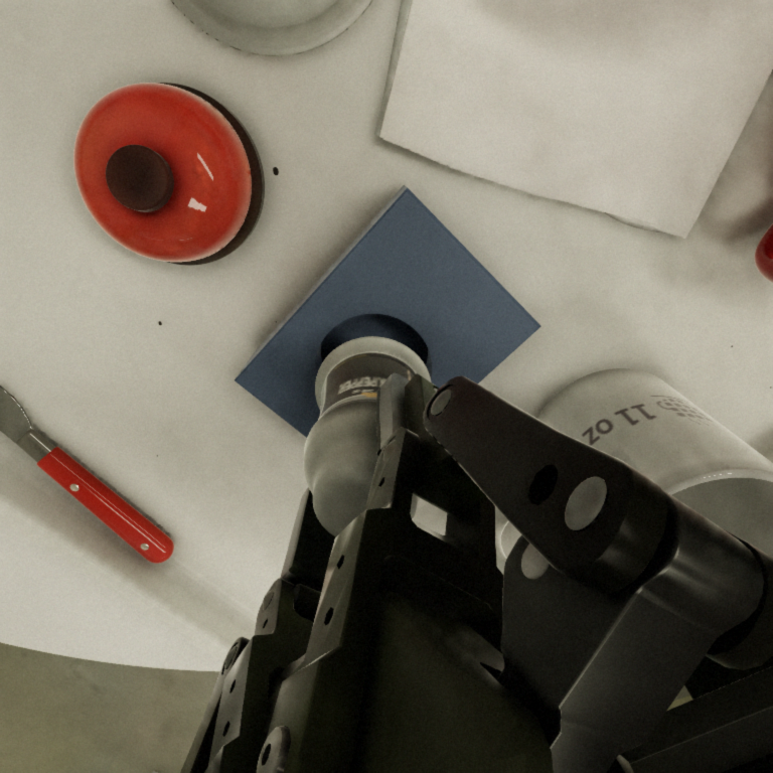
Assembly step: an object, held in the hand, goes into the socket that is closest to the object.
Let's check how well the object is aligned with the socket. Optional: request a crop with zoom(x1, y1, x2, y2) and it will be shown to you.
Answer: zoom(230, 250, 520, 540)
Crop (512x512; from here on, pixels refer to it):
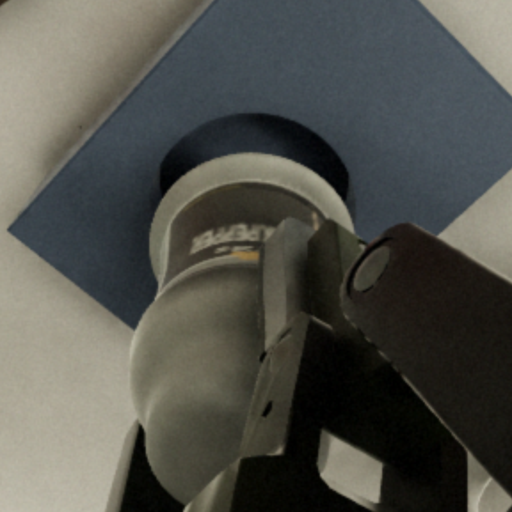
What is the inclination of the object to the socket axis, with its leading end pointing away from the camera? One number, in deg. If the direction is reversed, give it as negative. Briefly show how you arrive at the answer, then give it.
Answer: If it were straight, the object would be seen about 23° from end-on
It's seen about 27° from end-on
Its tail end leans 27 - 23 = 4° away from the camera, so its leading end points toward the camera
Final answer: -4
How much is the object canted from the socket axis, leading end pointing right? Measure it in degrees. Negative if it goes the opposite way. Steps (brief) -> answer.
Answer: Leading end at (252, 246)
50 mm back along its center line: (243, 380)
If it were straight, that would be at (247, 364)
The difference has a component of 3.4 px left
At about 5.94 px/mm, that's 3.4 / 5.94 = 0.6 mm
Its tail end leans asin(0.6 / 50) = 1° that way, so its leading end points right
Final answer: 1
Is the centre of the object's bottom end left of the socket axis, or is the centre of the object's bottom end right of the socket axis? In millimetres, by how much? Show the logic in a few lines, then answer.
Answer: Leading end at (252, 246), socket at (252, 213)
Gap along the axis ≈ 20.0 mm
Pushed straight in, it lands at (254, 213)
Its miss has a component of 1.5 px right
Scale that way ≈ 4.18 px/mm
Offset = 1.5 / 4.18 = 0.4 mm
Final answer: Right, 0.4 mm
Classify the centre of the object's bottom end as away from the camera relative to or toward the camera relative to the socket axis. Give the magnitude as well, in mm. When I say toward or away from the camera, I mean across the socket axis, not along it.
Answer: Away, 0.1 mm
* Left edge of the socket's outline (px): (148, 208)
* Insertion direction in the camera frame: [-0.01, -0.39, 0.92]
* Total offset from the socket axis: 0.4 mm
